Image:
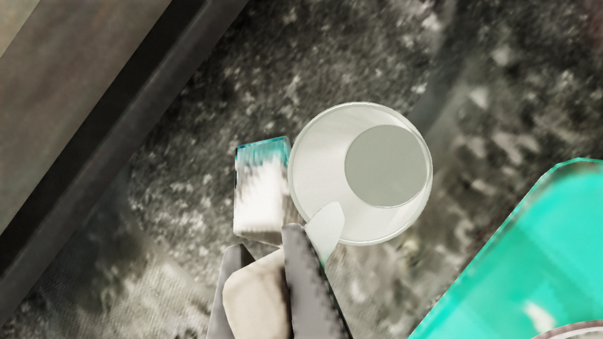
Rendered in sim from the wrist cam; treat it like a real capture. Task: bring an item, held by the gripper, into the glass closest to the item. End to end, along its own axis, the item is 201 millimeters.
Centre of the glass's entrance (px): (357, 174)
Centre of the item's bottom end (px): (340, 211)
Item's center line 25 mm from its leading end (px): (336, 214)
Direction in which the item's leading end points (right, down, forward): [0.13, 0.01, 0.99]
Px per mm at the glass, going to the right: 2.2
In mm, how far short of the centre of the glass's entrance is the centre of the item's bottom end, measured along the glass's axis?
Can't tell exactly from nearly end-on: probably 0 to 19 mm. A side view would help.
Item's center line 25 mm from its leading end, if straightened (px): (330, 216)
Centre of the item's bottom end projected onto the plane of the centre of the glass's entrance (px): (341, 210)
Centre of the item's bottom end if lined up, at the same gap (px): (357, 174)
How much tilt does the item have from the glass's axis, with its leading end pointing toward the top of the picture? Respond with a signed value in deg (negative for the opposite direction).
-2
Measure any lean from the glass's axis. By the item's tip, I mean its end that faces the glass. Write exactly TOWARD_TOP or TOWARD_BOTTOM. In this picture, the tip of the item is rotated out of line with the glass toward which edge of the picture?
TOWARD_BOTTOM
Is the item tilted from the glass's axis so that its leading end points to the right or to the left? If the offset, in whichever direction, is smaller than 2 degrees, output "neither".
Left
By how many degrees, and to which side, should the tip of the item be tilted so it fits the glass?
6° to the right
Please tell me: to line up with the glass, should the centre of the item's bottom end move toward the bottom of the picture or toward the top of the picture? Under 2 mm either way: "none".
Up
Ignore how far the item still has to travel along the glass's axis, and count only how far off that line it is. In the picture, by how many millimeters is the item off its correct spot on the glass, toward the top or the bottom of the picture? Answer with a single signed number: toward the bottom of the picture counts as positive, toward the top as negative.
+17.0 mm
